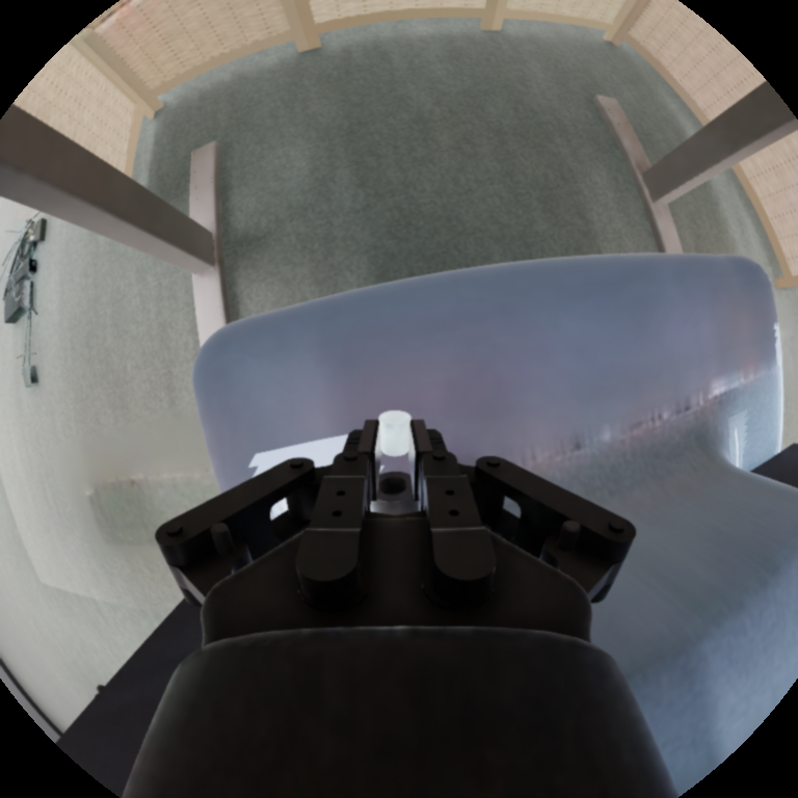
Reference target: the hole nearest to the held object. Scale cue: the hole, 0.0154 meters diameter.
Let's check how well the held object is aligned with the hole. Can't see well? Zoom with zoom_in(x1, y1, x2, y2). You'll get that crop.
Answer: zoom_in(360, 400, 480, 520)
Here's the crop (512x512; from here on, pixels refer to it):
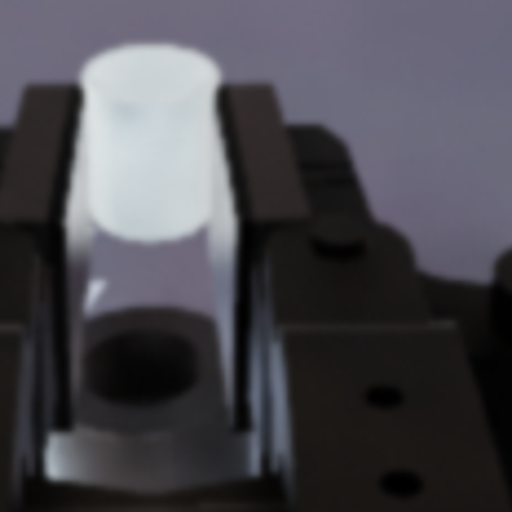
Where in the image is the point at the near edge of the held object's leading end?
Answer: (154, 245)
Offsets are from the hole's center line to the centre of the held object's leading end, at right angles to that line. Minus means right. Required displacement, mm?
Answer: 2.7 mm
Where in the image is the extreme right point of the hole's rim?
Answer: (203, 361)
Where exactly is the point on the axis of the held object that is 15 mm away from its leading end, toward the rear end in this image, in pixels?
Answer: (150, 92)
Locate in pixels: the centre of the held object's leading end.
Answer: (151, 213)
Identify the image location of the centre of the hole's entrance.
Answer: (141, 366)
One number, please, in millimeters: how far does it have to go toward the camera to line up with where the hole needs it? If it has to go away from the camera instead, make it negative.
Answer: -3.7 mm
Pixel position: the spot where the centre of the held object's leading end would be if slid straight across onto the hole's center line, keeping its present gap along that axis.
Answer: (126, 198)
